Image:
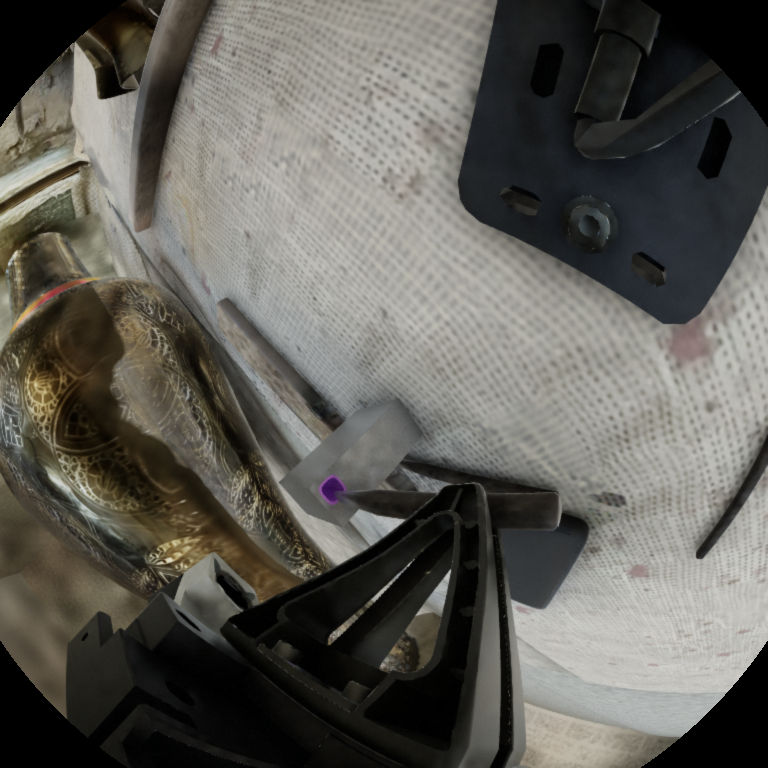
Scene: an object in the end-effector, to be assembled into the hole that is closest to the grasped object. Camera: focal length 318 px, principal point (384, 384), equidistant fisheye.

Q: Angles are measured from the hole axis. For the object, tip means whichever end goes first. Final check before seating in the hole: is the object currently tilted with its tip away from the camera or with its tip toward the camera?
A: It is tilted with its tip 9° toward the camera.
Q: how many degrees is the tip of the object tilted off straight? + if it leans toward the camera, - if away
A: +9°
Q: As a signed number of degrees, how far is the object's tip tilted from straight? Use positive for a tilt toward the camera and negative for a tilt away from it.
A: +9°
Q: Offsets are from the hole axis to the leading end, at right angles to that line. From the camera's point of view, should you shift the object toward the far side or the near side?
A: The near side
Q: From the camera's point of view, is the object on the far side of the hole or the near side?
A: The far side
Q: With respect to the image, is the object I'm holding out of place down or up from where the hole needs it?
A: down
